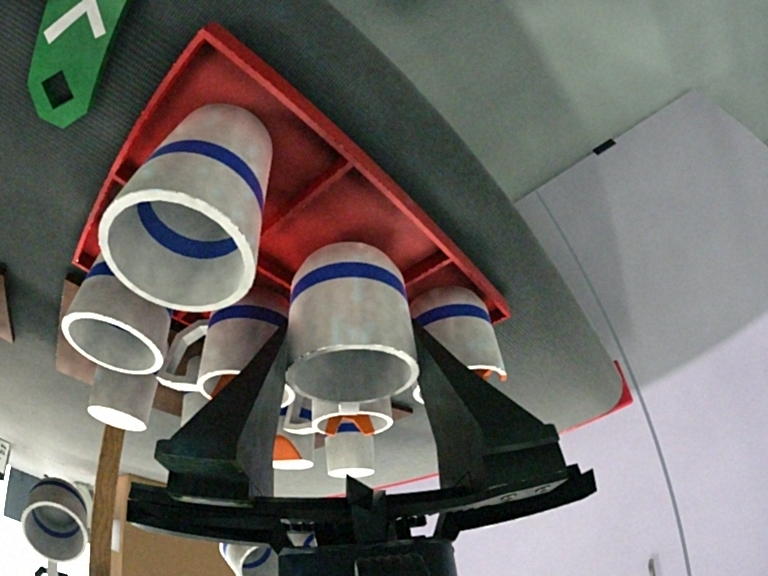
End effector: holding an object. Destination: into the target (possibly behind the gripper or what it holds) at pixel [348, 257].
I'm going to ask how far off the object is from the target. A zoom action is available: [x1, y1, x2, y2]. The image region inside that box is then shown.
[160, 50, 500, 390]
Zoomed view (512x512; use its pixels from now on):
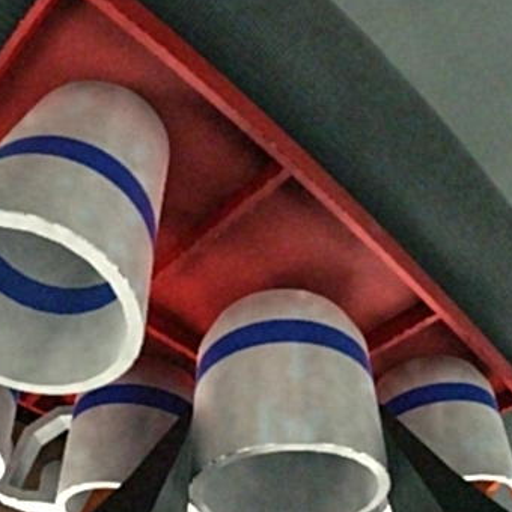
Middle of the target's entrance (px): (284,312)
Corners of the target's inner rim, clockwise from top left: (127,313), (292,174), (437,313), (280,404)
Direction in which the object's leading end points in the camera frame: [-0.10, -0.76, 0.64]
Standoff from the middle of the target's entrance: 4.9 mm
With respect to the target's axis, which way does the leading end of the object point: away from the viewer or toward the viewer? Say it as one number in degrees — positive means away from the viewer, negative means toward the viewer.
1
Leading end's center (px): (281,341)
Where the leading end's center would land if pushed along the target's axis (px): (281,330)
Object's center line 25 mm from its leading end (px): (284,400)
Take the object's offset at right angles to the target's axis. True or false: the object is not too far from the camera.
False
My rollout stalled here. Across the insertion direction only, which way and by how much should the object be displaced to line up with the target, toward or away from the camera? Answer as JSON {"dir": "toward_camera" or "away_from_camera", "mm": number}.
{"dir": "toward_camera", "mm": 9.0}
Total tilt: 1 degree
